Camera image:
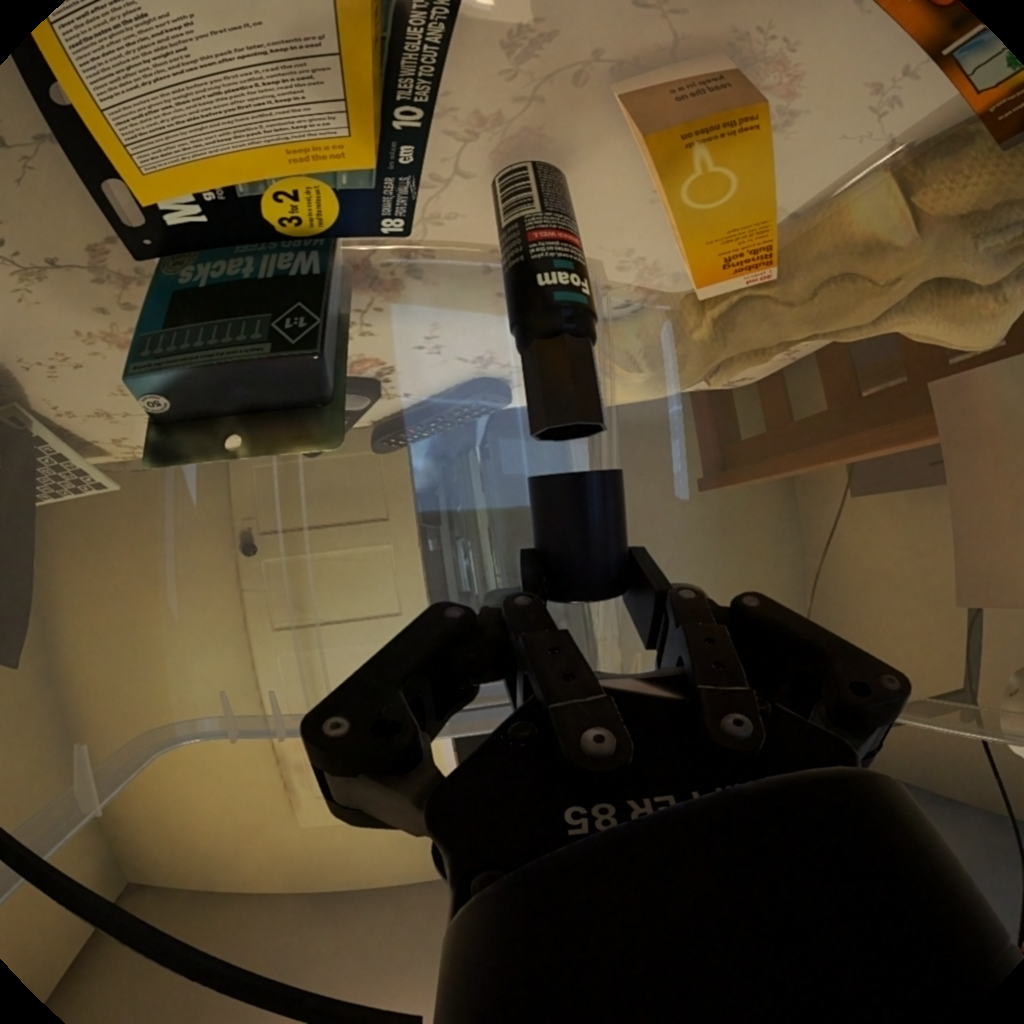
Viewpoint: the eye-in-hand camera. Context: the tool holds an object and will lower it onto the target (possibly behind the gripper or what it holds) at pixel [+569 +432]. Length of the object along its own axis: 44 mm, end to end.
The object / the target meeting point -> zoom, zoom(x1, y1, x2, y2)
zoom(460, 350, 700, 590)
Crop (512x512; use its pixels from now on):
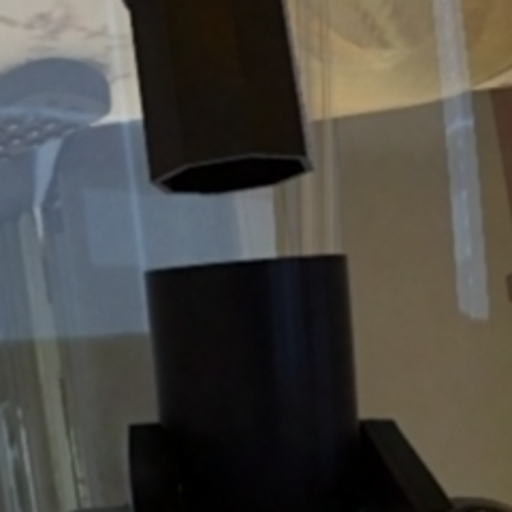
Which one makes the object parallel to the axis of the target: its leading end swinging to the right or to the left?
left
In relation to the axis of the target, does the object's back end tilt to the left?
yes
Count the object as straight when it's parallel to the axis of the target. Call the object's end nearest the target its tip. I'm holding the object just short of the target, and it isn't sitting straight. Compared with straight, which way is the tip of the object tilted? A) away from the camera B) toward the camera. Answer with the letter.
B
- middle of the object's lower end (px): (245, 262)
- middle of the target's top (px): (233, 176)
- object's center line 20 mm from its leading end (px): (255, 380)
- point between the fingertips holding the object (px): (257, 475)
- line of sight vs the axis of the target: 77.4°
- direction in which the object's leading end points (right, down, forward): [-0.09, -1.00, -0.05]
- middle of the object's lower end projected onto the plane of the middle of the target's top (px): (233, 175)
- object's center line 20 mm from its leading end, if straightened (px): (259, 380)
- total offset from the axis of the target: 0.9 mm
